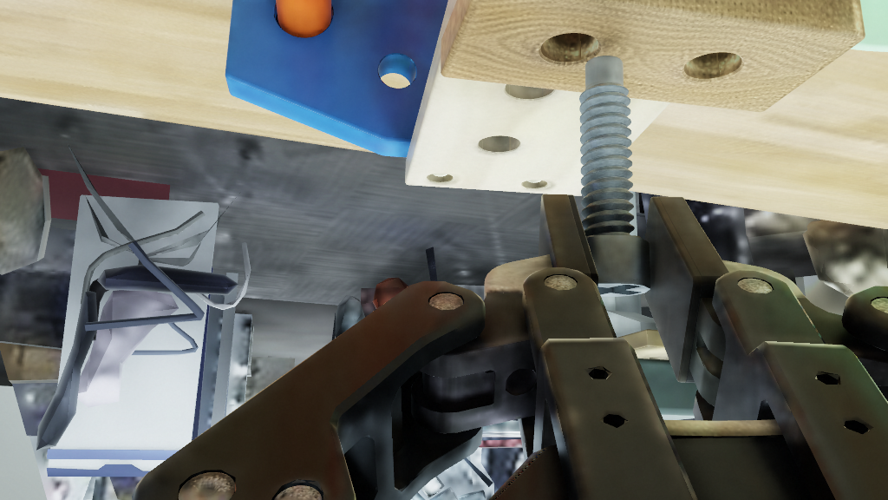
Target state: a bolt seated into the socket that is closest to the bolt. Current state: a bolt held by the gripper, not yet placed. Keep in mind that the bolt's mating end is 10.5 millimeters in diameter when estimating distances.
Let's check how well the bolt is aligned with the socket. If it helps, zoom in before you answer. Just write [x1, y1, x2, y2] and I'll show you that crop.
[490, 0, 720, 230]
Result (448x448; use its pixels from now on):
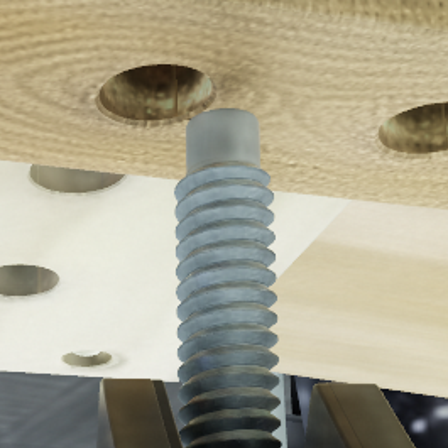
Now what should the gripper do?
Swing the bolt's tail end 3.2° closer to the camera, pivoting on its leading end. Move the bolt 7.5 mm left. Then guide it straight in.
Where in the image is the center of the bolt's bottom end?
x=222, y=122
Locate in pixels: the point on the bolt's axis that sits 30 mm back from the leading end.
x=227, y=370
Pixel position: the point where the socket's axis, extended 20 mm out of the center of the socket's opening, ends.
x=160, y=252
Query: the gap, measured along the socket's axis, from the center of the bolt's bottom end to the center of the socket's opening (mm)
4.4 mm
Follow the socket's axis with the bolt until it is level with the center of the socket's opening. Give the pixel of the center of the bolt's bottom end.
x=220, y=88
